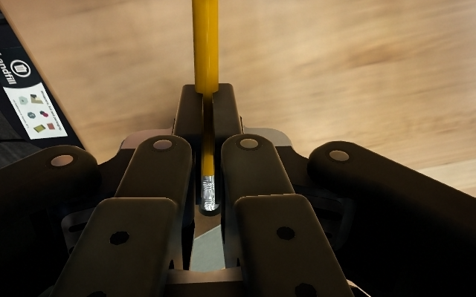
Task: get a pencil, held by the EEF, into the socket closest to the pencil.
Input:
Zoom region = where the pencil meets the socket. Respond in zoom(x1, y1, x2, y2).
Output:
zoom(140, 150, 260, 270)
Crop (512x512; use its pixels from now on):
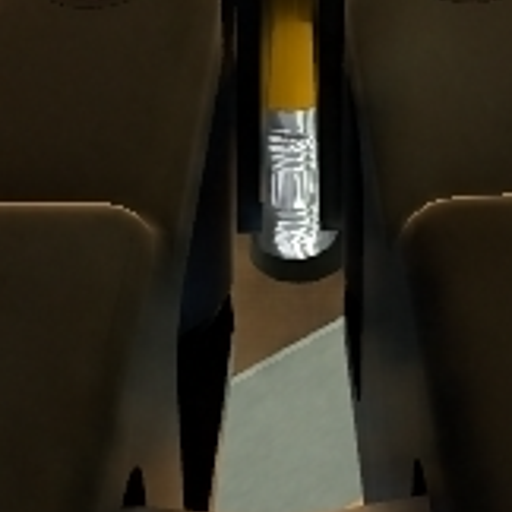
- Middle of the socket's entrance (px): (305, 238)
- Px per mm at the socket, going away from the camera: 7.9
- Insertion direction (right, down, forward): [0.13, 0.78, 0.61]
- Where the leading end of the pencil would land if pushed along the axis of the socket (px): (302, 270)
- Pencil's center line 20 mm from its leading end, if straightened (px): (247, 65)
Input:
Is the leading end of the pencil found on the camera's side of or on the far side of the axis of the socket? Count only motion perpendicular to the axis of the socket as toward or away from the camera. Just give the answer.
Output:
Camera's side
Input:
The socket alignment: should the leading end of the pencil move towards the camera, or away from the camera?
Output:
Away
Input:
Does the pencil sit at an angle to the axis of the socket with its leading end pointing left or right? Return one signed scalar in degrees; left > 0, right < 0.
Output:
11
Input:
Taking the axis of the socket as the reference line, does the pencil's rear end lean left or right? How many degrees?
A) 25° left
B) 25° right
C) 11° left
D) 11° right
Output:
D
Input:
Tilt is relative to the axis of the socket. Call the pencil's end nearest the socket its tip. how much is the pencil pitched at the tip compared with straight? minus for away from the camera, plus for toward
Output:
+6°
